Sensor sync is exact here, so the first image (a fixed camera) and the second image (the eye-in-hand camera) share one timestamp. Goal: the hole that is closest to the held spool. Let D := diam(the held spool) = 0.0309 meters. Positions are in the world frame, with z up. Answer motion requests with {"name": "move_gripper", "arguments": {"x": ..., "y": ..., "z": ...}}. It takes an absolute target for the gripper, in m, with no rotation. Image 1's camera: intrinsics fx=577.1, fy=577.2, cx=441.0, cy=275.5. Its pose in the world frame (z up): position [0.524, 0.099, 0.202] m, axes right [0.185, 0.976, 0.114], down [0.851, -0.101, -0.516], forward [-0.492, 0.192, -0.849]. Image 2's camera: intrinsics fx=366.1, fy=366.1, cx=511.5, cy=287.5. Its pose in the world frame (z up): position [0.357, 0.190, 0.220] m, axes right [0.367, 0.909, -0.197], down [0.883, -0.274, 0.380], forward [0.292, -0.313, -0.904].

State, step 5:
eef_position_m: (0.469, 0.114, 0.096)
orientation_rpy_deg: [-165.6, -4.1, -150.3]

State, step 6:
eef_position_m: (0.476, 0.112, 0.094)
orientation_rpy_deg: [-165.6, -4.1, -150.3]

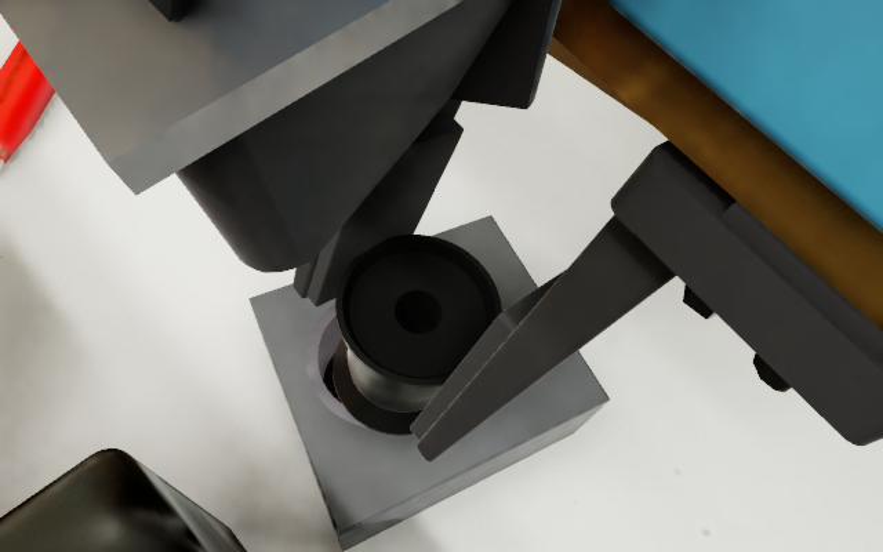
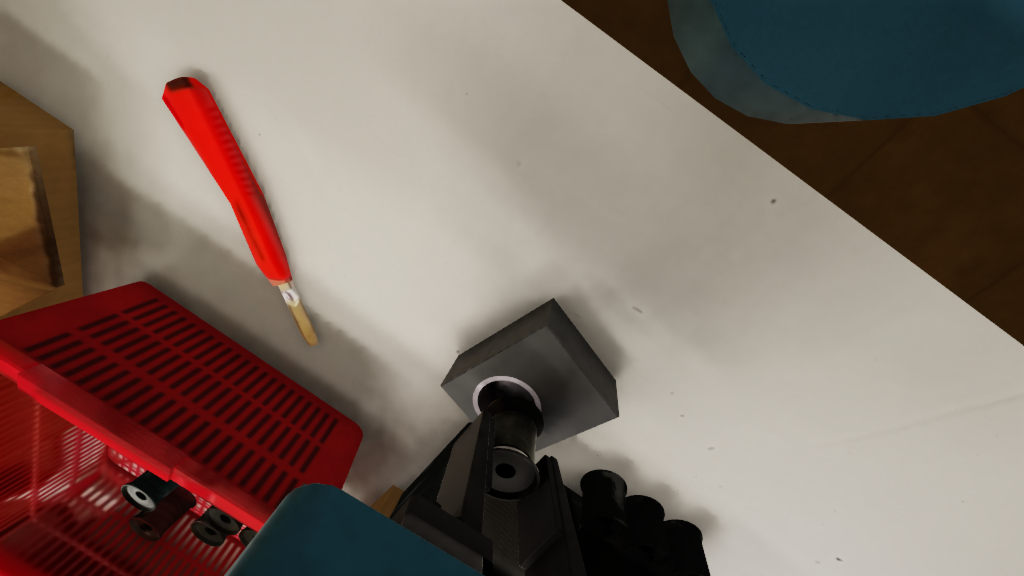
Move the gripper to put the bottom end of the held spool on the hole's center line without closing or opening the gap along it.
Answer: {"name": "move_gripper", "arguments": {"x": 0.470, "y": 0.109, "z": 0.094}}
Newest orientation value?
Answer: [-165.6, -4.1, -150.3]
